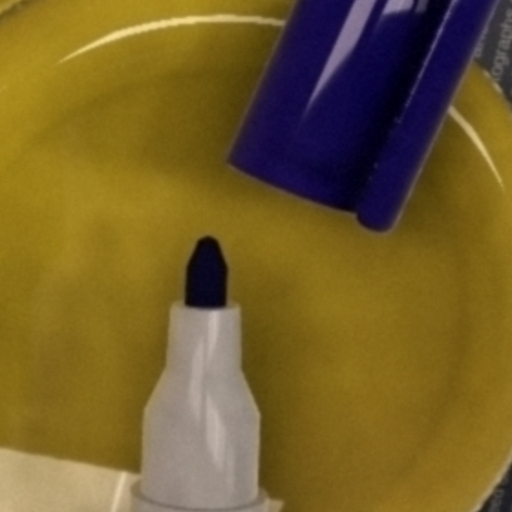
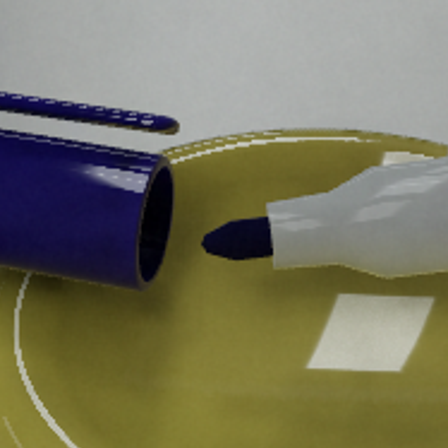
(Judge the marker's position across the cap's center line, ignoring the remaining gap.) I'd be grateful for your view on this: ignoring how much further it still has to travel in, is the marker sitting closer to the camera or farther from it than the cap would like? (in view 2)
closer

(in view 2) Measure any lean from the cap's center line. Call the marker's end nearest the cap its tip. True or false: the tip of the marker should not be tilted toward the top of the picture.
False

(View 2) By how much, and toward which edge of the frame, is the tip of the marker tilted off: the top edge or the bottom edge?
17.1° toward the bottom edge

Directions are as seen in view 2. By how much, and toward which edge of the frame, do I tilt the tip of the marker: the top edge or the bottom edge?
17.1° toward the top edge

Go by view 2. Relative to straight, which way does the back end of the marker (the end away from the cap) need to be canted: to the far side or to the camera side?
Camera side

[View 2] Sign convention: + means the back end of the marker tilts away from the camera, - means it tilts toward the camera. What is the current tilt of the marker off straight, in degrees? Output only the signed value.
+12.7

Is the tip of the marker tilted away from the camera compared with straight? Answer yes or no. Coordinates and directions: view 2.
no

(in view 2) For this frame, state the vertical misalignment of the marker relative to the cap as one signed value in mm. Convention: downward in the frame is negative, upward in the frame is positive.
-1.4 mm

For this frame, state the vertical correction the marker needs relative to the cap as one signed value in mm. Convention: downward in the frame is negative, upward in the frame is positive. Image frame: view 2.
+1.4 mm

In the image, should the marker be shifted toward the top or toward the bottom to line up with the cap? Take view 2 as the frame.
Toward the top
